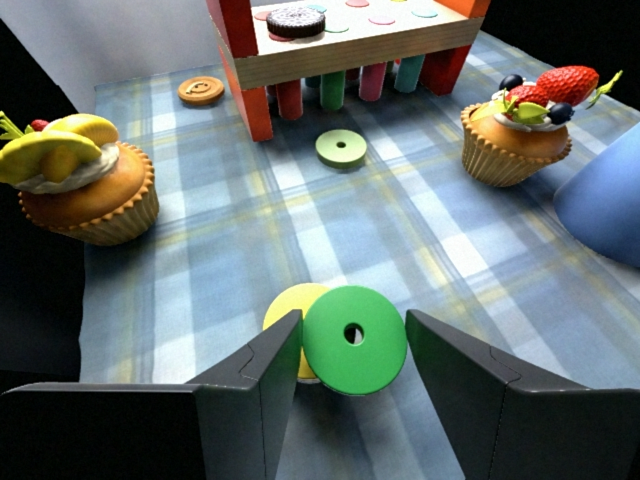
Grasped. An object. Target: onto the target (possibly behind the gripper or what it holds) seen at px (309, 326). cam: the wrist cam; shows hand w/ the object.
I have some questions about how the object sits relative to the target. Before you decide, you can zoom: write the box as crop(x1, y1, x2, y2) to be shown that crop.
crop(240, 190, 530, 480)
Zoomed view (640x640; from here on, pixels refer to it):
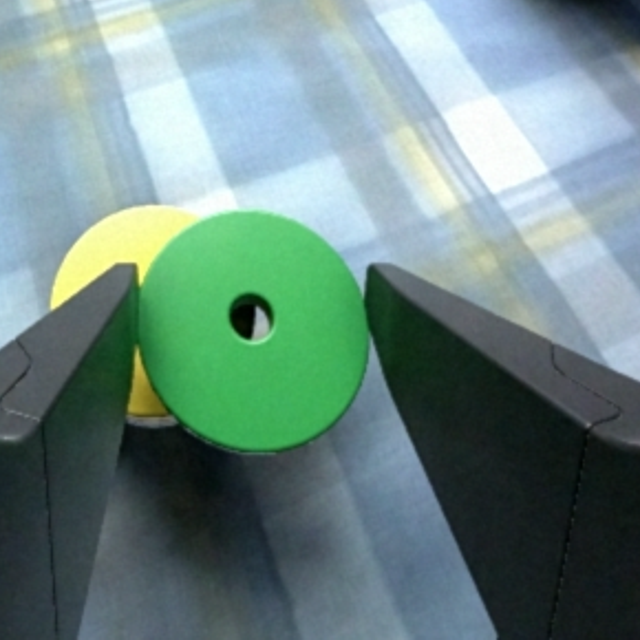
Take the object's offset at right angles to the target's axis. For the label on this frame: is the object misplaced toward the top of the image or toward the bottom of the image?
Bottom
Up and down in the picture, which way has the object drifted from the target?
Down
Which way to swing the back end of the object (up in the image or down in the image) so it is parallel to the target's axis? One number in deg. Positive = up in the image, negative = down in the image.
0
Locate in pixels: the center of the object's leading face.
(247, 326)
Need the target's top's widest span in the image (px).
214 px
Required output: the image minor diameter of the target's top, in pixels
204 px
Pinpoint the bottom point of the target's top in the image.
(151, 418)
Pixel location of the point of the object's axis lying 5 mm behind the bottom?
(250, 320)
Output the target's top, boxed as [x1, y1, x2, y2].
[49, 205, 256, 417]
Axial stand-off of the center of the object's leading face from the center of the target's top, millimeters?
Hard to tell when looking along the axis: probably 0 to 8 mm. A side view would settle it.
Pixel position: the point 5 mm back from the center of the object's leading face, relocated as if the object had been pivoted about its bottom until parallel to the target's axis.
(250, 320)
